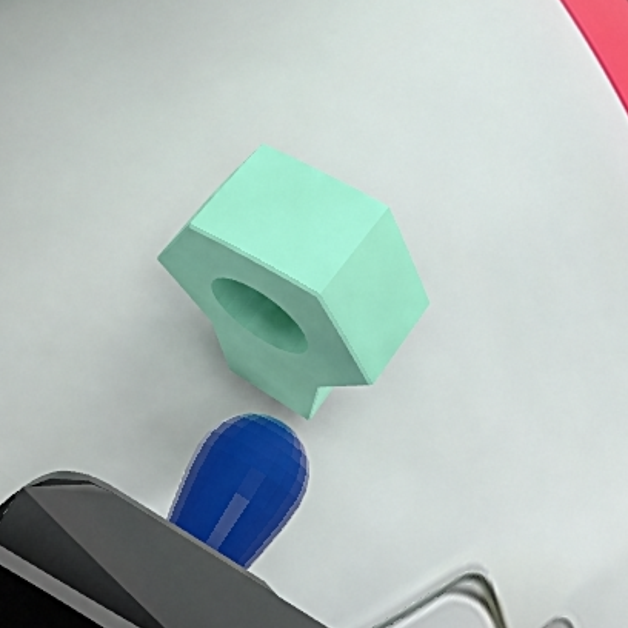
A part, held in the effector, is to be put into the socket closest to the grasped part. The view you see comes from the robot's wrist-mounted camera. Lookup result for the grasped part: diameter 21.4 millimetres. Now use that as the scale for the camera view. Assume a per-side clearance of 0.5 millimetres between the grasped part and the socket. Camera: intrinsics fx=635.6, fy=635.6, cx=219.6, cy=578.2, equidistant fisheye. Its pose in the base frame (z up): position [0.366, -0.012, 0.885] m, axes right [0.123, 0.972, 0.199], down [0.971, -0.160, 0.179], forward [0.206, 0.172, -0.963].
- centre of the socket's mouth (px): [258, 316]
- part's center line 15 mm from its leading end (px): [238, 492]
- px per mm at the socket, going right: 5.2
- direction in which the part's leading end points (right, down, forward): [0.51, -0.86, -0.03]
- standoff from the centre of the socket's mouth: 15.5 mm
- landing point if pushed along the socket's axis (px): [327, 358]
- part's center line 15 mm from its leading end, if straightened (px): [233, 488]
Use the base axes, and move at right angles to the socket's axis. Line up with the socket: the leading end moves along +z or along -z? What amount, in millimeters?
5.7 mm -z
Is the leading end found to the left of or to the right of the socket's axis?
right
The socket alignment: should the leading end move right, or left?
left
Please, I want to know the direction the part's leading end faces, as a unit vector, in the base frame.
[-0.78, 0.63, -0.02]
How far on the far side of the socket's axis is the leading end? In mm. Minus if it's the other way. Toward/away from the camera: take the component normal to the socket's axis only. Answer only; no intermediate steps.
-3.6
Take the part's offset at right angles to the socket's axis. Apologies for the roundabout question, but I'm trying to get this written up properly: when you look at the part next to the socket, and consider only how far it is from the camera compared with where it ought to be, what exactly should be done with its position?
Move it farther from the camera
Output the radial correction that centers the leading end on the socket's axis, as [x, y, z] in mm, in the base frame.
[-10.0, -10.5, -5.7]
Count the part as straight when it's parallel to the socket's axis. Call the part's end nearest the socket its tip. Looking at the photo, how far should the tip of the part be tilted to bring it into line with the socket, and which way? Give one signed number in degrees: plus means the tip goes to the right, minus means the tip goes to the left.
5°
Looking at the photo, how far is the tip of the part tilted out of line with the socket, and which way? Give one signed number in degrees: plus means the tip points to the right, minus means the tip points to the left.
-5°
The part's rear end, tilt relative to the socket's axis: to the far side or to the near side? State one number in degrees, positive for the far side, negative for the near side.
-1
